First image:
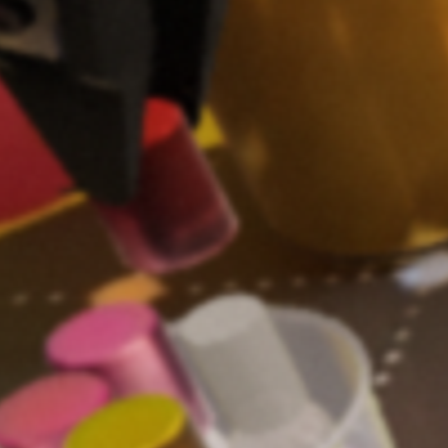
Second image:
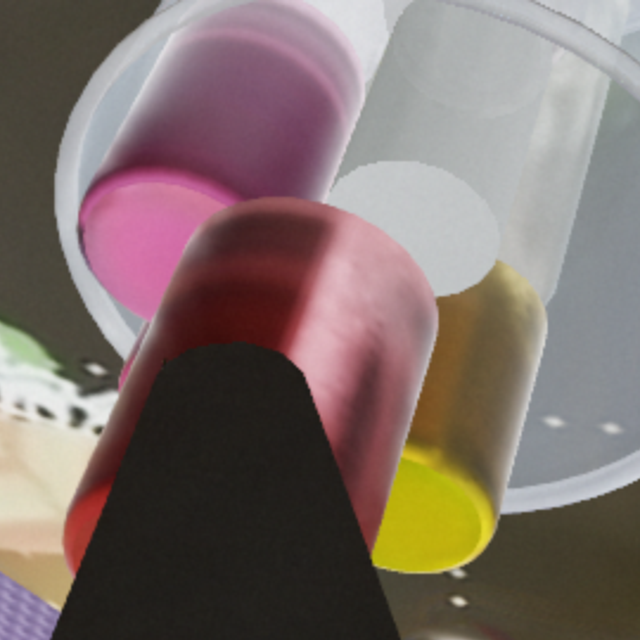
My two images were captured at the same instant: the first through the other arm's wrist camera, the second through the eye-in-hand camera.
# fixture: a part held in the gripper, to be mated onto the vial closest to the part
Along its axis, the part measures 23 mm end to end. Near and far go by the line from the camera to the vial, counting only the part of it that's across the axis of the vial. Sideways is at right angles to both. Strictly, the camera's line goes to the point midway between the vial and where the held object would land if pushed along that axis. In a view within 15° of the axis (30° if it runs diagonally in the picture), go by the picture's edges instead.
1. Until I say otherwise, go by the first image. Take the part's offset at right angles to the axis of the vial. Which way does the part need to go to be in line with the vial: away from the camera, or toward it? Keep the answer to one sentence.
It needs to go toward the camera.
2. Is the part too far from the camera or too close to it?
Too far from the camera, by 6.1 mm.
